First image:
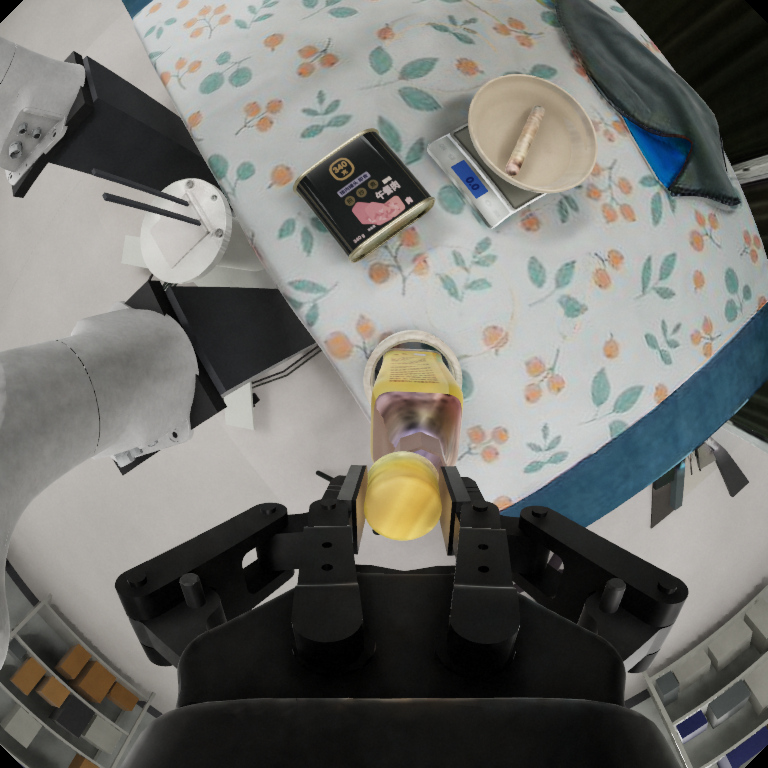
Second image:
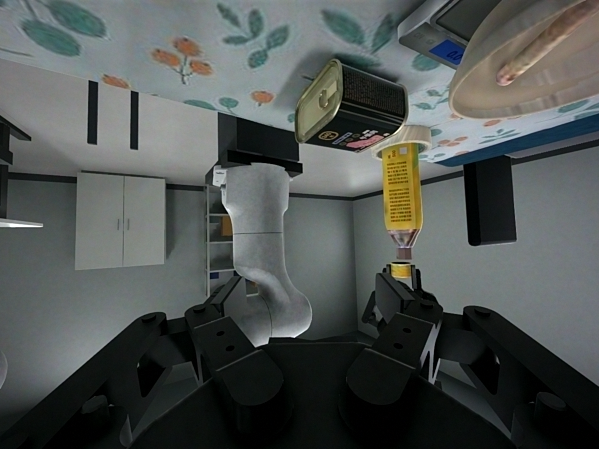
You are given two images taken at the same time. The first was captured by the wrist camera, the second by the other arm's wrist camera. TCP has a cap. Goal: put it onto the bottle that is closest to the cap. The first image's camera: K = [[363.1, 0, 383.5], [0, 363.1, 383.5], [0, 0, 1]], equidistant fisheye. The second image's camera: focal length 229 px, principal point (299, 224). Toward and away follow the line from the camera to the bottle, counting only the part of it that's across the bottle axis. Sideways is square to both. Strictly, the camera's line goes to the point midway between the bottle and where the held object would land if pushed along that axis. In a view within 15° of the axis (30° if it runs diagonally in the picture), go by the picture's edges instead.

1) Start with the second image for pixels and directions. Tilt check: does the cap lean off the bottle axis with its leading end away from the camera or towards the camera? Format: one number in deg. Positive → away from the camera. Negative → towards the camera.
-1

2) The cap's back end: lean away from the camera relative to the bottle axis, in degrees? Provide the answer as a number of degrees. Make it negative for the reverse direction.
1

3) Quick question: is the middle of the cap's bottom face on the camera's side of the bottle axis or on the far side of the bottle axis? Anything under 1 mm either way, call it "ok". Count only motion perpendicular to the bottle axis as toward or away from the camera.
Far side
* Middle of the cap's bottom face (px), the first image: (402, 484)
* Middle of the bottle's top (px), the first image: (419, 473)
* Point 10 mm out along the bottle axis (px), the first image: (420, 483)
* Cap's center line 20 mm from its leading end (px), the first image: (402, 509)
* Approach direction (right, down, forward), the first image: [0.05, -0.23, 0.97]
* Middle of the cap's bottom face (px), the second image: (400, 262)
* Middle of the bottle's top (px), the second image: (405, 258)
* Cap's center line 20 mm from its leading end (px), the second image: (401, 274)
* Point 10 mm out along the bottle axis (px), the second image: (405, 264)
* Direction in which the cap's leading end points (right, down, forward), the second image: [-0.04, -1.00, 0.04]
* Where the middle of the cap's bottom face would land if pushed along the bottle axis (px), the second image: (400, 258)
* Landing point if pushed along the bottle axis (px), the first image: (403, 476)

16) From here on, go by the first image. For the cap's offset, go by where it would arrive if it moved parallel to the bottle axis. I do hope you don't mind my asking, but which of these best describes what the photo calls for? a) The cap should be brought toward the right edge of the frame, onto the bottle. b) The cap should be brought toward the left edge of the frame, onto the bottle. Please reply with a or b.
a

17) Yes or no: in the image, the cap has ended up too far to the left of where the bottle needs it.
Yes
